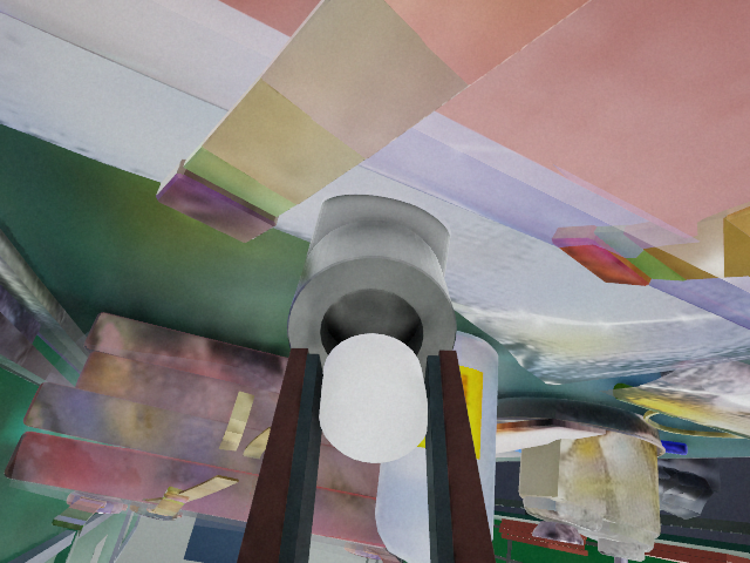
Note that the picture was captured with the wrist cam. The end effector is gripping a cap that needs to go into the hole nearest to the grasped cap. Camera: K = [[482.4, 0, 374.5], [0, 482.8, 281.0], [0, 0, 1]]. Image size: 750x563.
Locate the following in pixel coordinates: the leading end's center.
[372, 376]
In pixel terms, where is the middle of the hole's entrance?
[371, 334]
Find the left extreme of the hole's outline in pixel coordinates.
[319, 334]
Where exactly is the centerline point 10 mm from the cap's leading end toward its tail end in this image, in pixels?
[371, 399]
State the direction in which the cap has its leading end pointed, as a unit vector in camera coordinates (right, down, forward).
[0.02, -0.41, 0.91]
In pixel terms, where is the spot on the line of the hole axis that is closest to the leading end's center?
[371, 356]
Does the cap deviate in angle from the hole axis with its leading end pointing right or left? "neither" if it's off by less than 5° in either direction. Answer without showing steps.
neither
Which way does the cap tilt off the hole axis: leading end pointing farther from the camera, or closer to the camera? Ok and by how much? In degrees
1° farther
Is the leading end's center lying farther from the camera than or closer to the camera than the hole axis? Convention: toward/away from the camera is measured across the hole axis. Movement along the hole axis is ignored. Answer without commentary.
farther
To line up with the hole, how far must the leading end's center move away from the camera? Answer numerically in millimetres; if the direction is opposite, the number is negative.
-6.8
